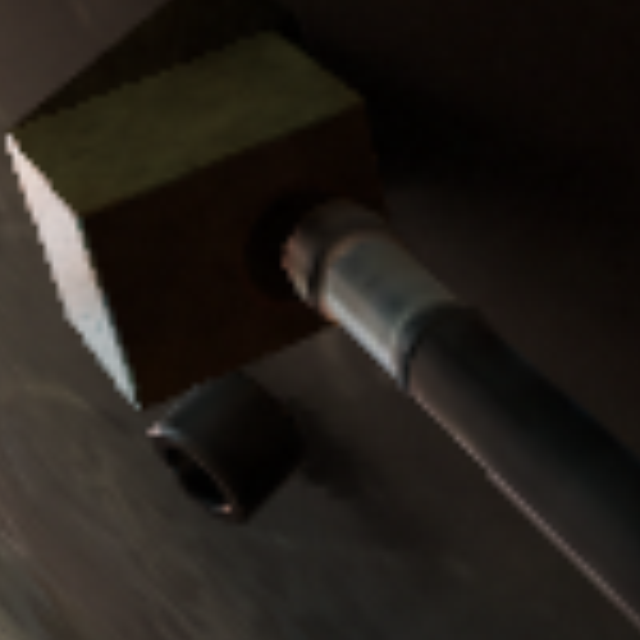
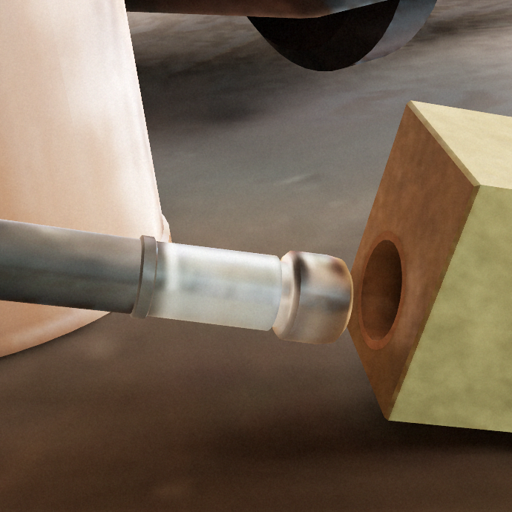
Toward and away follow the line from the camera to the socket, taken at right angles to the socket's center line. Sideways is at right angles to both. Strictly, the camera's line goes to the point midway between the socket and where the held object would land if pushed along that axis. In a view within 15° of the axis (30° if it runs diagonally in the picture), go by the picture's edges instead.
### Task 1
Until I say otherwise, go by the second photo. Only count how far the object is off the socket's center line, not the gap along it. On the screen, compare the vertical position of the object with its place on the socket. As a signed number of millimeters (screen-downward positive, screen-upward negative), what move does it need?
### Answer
-2.5 mm
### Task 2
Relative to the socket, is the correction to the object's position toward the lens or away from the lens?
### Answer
Away from the lens
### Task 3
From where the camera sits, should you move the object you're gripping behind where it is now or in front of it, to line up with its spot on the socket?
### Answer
Behind
